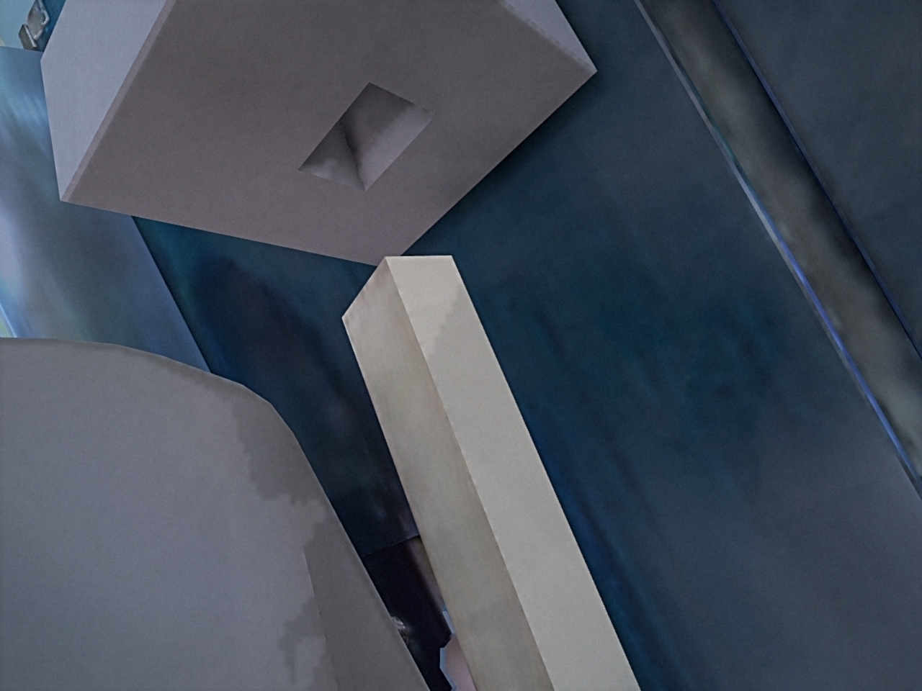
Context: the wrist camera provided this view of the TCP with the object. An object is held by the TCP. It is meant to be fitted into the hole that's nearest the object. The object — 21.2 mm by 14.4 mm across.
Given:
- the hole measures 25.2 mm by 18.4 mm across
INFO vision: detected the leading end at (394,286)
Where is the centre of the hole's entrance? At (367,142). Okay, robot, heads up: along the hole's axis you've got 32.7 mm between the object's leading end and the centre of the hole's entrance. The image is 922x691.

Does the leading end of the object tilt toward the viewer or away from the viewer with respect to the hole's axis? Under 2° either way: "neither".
neither
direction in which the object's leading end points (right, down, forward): [-0.36, -0.86, 0.35]
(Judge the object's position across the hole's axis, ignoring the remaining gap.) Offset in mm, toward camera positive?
-2.6 mm
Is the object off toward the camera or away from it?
away
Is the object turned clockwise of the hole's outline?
No.
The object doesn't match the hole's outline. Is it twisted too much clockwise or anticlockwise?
anticlockwise
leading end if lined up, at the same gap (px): (417,270)
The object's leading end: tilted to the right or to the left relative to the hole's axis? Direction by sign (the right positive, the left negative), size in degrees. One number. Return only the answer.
-1
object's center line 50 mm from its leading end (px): (493,536)
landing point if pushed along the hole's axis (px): (347,158)
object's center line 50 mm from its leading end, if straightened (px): (487,538)
